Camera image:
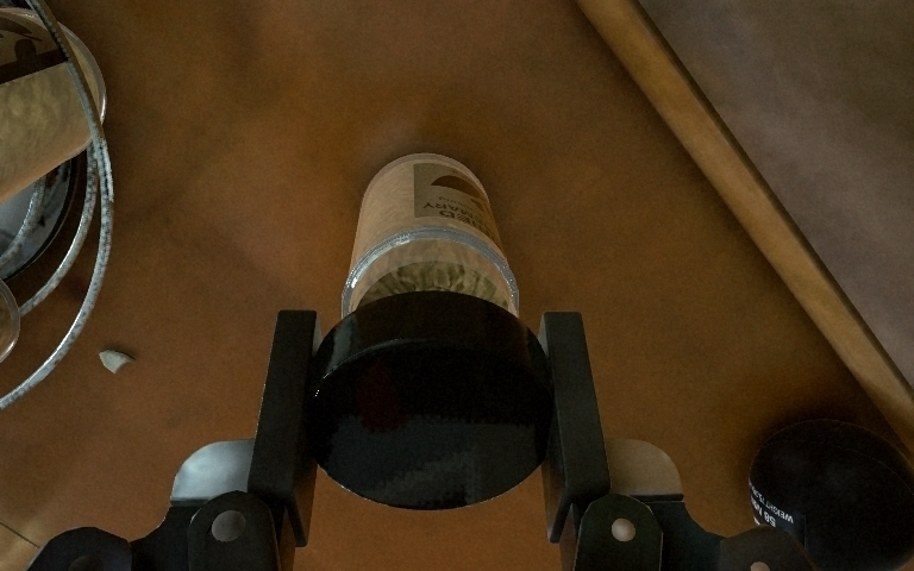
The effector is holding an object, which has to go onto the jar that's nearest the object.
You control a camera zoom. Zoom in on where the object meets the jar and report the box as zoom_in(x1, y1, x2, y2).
zoom_in(240, 41, 770, 571)
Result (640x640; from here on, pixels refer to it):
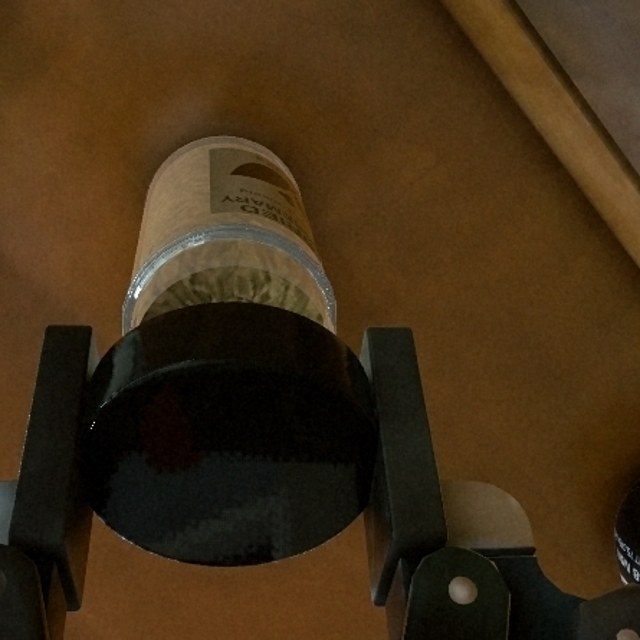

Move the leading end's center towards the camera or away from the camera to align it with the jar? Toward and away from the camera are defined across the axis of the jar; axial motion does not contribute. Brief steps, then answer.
Leading end at (230, 413), jar at (232, 357)
Gap along the axis ≈ 32.3 mm
Pushed straight on, it lands at (225, 323)
Its miss has a component of 34.1 px towards the camera
Scale that way ≈ 4.72 px/mm
Offset = 34.1 / 4.72 = 7.2 mm
Answer: Away

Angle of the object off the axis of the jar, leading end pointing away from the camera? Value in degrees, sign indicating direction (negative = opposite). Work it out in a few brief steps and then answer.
Leading end at (230, 413)
10 mm back along its center line: (230, 461)
If it were straight, that would be at (231, 449)
The difference has a component of 12.7 px away from the camera
At about 5.78 px/mm, that's 12.7 / 5.78 = 2.2 mm
Its back end leans asin(2.2 / 10) = 13° that way, so its leading end points towards the camera
Answer: -13

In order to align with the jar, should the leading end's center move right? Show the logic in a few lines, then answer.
Leading end at (230, 413), jar at (232, 357)
Gap along the axis ≈ 32.3 mm
Pushed straight on, it lands at (225, 323)
Its miss has a component of 5.3 px left
Scale that way ≈ 5.3 px/mm
Offset = 5.3 / 5.3 = 1.0 mm
Answer: Yes
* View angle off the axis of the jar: 28°
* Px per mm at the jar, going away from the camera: 4.6
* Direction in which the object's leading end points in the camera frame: [-0.03, -0.60, 0.80]
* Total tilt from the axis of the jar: 13°
